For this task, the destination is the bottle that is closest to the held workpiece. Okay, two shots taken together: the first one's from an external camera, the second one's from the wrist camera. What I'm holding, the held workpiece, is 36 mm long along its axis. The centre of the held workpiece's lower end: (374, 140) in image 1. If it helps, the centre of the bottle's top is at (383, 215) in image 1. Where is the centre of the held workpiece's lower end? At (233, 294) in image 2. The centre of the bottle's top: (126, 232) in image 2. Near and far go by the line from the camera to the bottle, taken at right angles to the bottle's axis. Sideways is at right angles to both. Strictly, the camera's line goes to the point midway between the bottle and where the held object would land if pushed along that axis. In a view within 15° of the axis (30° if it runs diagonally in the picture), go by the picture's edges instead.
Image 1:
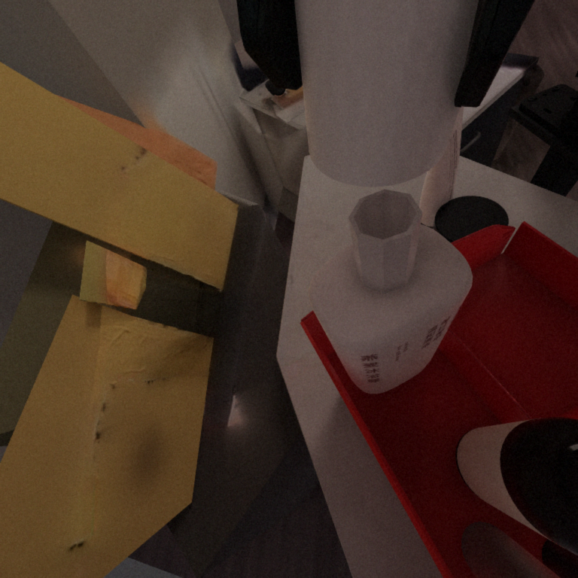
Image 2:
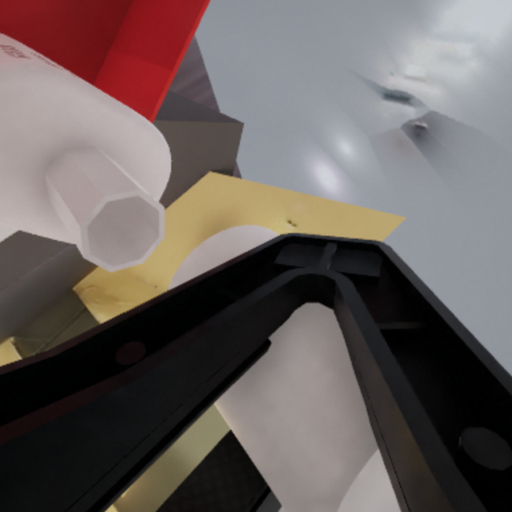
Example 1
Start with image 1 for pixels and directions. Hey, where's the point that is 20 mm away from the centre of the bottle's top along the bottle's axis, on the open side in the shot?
(383, 158)
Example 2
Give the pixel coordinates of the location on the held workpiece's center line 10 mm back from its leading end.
(380, 83)
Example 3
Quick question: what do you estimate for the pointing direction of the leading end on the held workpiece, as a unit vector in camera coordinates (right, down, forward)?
[0.16, 0.48, 0.86]
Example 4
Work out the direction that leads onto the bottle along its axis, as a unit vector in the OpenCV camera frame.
[0.29, 0.46, 0.84]
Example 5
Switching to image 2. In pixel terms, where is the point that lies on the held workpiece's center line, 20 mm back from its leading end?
(309, 370)
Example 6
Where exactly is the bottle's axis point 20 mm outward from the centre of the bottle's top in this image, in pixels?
(165, 281)
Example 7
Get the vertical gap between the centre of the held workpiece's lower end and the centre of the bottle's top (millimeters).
30.8
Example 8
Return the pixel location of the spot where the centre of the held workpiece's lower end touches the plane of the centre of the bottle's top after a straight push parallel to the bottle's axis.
(157, 218)
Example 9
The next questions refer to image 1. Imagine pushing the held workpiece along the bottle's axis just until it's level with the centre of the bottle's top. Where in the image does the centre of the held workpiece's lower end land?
(377, 236)
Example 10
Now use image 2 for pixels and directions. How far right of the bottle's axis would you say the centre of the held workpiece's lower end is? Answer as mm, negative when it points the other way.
7.4
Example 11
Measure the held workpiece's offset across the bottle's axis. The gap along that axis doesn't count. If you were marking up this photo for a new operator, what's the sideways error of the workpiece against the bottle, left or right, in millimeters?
Right, 7.4 mm
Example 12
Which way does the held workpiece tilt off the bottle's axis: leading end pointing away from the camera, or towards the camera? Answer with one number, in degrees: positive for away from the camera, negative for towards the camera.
7
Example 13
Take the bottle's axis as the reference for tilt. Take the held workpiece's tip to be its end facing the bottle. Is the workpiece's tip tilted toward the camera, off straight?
No.
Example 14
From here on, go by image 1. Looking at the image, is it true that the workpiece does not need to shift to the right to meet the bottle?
No
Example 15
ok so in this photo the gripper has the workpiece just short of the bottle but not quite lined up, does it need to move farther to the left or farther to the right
farther to the right
